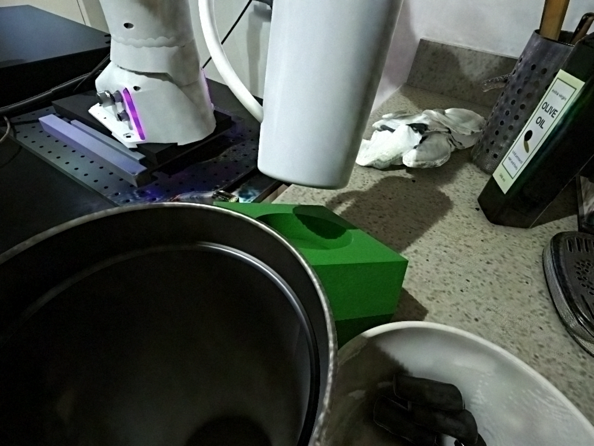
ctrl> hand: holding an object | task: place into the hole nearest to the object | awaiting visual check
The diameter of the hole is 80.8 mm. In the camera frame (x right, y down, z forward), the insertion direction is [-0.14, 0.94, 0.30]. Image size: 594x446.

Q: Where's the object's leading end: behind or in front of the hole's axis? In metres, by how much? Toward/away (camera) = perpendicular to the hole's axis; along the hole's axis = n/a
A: Unclear from this view: somewhere between 0.0060 m behind and 0.0170 m behind. A closer look or another angle would help.
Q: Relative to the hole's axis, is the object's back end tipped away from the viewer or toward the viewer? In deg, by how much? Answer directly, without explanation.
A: 0 deg
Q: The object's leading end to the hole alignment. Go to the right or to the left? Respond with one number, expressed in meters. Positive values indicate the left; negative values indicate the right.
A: -0.0060
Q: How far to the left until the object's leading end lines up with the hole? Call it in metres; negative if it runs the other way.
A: -0.0060
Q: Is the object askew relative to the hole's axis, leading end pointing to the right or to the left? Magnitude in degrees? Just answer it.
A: left, 3 deg
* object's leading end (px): (302, 178)
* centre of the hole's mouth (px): (302, 228)
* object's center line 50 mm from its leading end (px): (315, 111)
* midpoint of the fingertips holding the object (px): (356, 19)
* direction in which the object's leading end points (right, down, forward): [-0.19, 0.93, 0.30]
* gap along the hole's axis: 0.0372 m
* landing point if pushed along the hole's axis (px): (295, 223)
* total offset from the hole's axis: 0.0134 m
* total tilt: 3 deg
